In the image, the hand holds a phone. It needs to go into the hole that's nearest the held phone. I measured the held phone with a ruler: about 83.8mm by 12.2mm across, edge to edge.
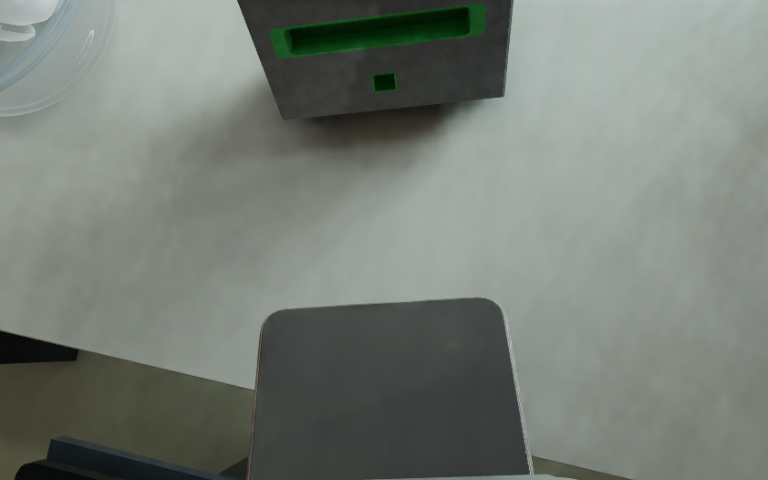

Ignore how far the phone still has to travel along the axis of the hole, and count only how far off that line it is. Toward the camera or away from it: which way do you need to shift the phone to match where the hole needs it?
Away
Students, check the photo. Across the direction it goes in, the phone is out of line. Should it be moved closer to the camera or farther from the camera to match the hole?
Farther
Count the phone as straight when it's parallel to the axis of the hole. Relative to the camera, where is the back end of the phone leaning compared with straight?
Toward the camera
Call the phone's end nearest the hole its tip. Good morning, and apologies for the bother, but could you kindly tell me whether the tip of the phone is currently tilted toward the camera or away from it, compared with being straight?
Away
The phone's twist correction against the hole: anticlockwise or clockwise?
The twist correction is anticlockwise.
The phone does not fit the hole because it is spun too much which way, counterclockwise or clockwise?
clockwise
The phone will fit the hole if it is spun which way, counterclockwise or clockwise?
counterclockwise
